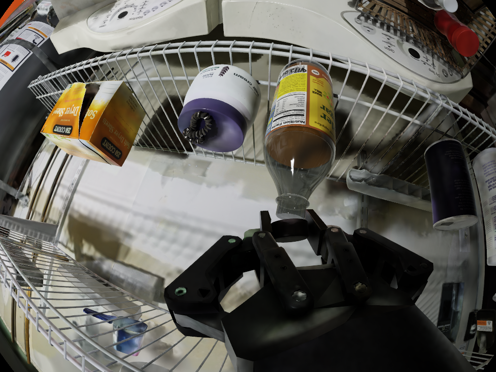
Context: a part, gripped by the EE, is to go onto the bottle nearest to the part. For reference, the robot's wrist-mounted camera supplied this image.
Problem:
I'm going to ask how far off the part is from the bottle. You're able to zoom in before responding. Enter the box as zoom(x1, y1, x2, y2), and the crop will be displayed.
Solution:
zoom(250, 180, 350, 280)
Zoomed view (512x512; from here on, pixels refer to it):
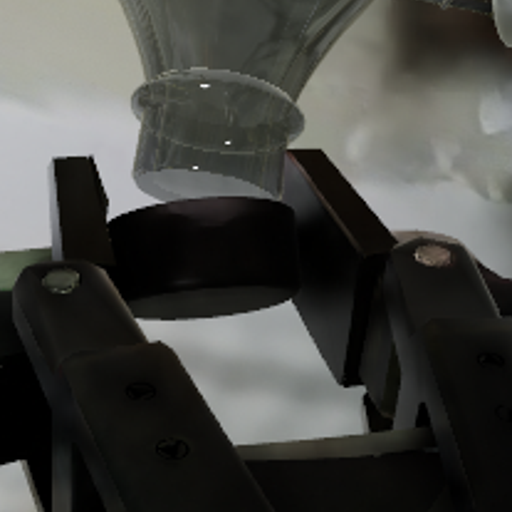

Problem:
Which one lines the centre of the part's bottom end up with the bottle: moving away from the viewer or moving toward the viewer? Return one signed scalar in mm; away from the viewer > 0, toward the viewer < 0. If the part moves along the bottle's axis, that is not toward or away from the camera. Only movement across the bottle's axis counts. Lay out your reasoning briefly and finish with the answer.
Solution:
Leading end at (198, 223), bottle at (204, 193)
Gap along the axis ≈ 6.5 mm
Pushed straight on, it lands at (205, 183)
Its miss has a component of 10.6 px toward the viewer
Scale that way ≈ 1.81 px/mm
Offset = 10.6 / 1.81 = 5.9 mm
=> 5.9

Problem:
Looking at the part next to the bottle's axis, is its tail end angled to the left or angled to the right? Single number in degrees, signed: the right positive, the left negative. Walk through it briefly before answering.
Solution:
Leading end at (198, 223)
10 mm back along its center line: (203, 286)
If it were straight, that would be at (186, 286)
The difference has a component of 16.6 px to the right
At about 6.56 px/mm, that's 16.6 / 6.56 = 2.5 mm
Its tail end leans asin(2.5 / 10) = 14° that way, so its leading end points to the left
=> 14
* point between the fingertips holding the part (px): (186, 207)
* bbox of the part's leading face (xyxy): [100, 195, 294, 246]
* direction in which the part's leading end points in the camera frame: [-0.02, -0.91, 0.42]
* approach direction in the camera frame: [0.23, -0.89, 0.38]
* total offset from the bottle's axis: 5.8 mm
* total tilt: 15 deg
